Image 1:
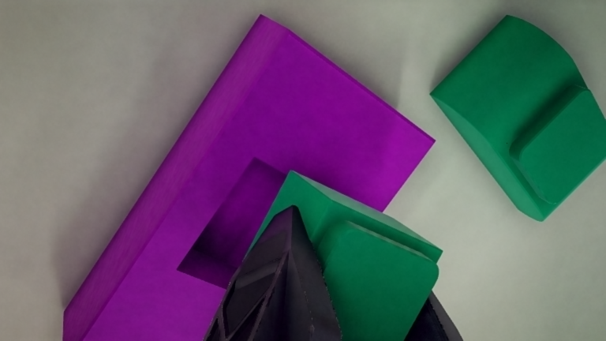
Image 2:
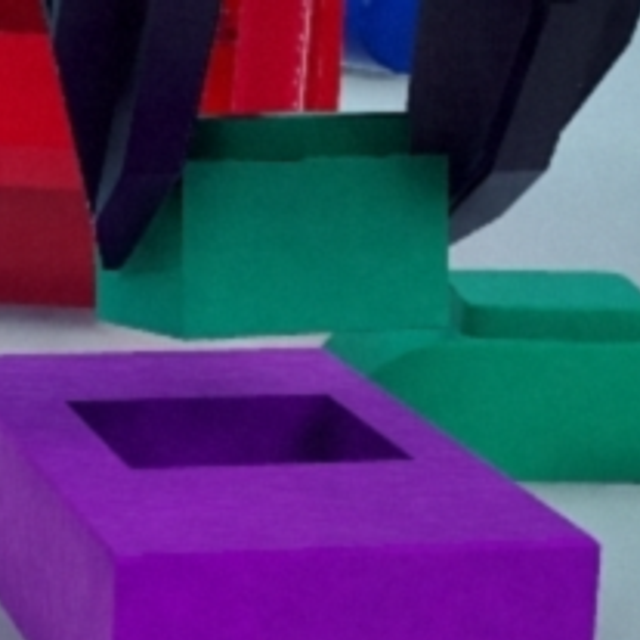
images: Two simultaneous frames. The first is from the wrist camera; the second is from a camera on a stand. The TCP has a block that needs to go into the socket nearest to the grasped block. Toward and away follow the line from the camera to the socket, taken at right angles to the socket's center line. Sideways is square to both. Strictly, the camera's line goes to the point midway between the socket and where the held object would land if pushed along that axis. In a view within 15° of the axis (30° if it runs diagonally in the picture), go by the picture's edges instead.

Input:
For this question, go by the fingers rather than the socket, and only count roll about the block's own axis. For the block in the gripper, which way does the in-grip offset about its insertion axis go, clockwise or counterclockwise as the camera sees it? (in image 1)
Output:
counterclockwise
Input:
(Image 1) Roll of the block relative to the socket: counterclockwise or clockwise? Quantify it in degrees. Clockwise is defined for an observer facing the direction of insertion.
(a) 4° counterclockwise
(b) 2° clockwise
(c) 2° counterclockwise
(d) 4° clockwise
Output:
a
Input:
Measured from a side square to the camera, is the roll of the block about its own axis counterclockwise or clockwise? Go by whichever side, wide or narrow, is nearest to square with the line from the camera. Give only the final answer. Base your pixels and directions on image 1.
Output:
Counterclockwise
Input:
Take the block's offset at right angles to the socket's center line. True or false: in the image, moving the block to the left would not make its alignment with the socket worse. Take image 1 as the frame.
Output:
True
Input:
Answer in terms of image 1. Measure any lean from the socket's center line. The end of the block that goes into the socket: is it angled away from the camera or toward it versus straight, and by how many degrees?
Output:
Away from the camera, 4°
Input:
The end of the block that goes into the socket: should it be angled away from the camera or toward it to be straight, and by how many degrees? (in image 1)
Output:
Toward the camera, 4°
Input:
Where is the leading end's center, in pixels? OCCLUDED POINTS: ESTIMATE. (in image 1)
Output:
(312, 255)
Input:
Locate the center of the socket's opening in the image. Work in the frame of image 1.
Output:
(269, 240)
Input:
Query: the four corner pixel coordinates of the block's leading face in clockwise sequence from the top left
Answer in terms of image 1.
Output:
(290, 169), (393, 218), (332, 330), (222, 297)
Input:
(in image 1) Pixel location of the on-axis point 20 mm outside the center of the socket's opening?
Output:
(298, 289)
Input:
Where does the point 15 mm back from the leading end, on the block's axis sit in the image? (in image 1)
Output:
(344, 287)
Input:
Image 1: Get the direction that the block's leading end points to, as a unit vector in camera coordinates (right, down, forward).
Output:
[-0.41, -0.29, 0.86]
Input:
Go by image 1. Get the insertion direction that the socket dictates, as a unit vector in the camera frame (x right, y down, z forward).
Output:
[-0.36, -0.40, 0.84]
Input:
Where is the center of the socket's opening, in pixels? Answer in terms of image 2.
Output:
(233, 429)
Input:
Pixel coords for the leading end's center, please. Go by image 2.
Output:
(267, 324)
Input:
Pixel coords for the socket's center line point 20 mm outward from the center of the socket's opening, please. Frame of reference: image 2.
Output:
(241, 252)
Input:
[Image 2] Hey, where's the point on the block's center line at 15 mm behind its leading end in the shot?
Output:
(265, 190)
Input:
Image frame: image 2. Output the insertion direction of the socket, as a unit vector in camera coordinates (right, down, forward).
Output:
[-0.02, 0.97, 0.26]
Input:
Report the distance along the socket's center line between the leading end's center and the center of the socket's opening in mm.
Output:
10.9 mm
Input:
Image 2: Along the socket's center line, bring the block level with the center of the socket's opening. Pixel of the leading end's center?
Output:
(263, 417)
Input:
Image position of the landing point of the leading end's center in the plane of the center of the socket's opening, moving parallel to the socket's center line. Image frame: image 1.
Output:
(296, 231)
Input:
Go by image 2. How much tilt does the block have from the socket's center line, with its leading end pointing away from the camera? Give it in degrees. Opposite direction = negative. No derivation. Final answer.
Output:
-7
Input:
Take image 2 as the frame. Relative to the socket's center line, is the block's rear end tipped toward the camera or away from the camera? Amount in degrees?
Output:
7° away
